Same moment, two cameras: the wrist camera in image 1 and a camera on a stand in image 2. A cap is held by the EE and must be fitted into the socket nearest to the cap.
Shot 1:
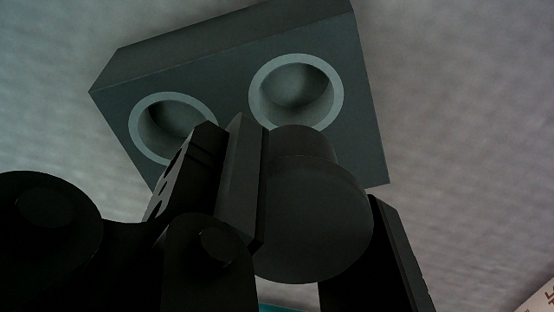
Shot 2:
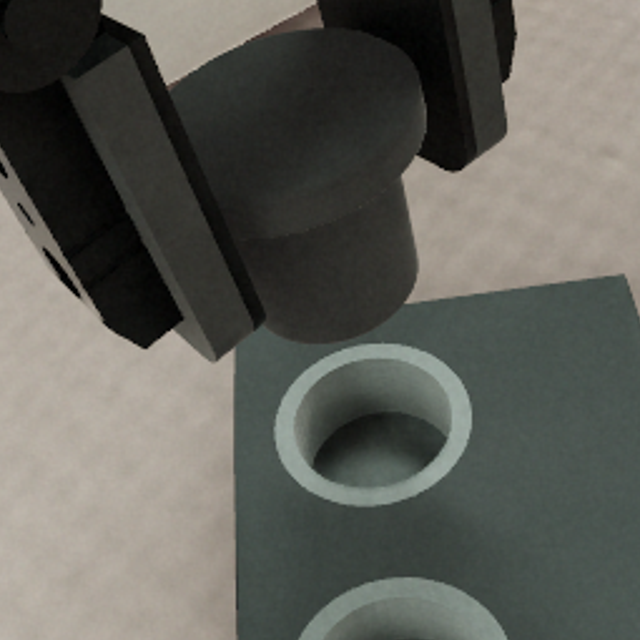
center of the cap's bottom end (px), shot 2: (335, 283)
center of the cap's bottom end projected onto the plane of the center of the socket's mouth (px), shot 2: (367, 430)
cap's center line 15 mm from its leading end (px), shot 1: (295, 195)
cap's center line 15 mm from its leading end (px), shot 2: (304, 192)
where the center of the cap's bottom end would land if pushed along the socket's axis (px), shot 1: (289, 97)
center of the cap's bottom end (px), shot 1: (293, 159)

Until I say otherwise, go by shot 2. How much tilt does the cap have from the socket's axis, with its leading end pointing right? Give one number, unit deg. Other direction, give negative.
4

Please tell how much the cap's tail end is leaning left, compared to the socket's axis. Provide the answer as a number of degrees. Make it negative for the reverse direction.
4
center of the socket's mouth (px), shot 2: (372, 420)

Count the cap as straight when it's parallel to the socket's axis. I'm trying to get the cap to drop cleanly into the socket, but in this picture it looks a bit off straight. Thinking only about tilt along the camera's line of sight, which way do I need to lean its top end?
Toward the camera

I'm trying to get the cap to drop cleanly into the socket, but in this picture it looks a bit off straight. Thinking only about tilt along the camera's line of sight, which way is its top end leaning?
Away from the camera
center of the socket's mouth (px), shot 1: (296, 98)
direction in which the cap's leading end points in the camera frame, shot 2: [0.18, 0.61, 0.77]

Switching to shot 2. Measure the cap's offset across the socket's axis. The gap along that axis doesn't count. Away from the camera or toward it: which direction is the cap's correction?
Away from the camera.

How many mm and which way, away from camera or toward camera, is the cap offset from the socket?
2 mm toward the camera.

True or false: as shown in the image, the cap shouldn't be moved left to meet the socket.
True

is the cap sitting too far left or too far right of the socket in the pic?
too far left
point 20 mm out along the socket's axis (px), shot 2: (353, 332)

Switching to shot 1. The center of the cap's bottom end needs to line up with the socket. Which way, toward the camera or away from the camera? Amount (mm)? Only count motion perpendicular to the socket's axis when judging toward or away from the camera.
0 mm
